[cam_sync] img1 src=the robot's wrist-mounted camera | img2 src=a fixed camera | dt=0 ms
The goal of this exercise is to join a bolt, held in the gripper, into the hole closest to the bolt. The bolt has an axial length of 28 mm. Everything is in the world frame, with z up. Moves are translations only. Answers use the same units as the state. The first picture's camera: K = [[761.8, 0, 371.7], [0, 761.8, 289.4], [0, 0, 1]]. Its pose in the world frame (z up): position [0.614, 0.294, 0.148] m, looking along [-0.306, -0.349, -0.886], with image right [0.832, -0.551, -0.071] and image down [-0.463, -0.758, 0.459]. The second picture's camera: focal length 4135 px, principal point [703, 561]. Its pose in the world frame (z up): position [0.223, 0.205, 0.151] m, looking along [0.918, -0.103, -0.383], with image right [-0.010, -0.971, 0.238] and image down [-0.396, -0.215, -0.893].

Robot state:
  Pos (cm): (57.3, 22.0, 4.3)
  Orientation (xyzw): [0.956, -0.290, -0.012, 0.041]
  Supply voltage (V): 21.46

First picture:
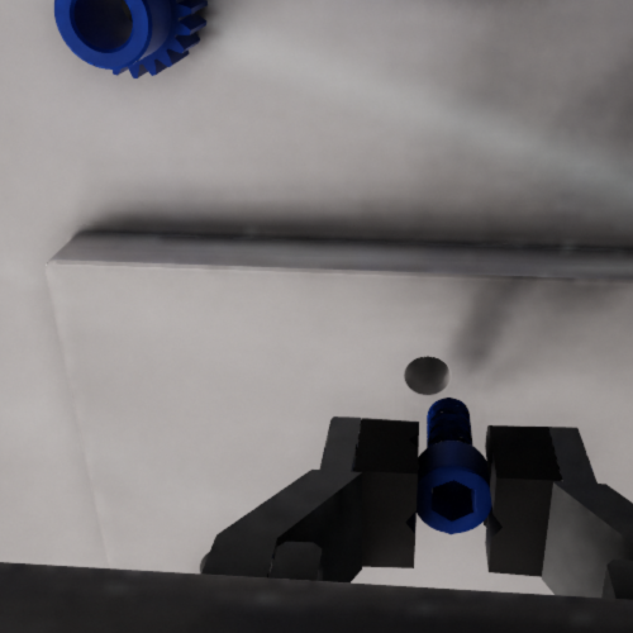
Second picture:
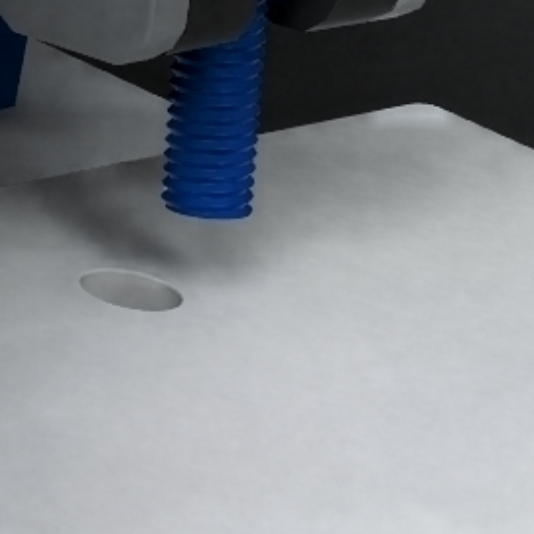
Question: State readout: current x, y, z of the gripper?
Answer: (57.3, 22.0, 4.3)
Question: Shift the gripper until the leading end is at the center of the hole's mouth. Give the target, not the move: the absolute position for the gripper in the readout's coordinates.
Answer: (57.1, 22.5, 3.5)
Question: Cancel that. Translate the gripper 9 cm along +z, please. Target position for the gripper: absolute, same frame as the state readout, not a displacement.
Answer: (57.3, 22.0, 13.3)
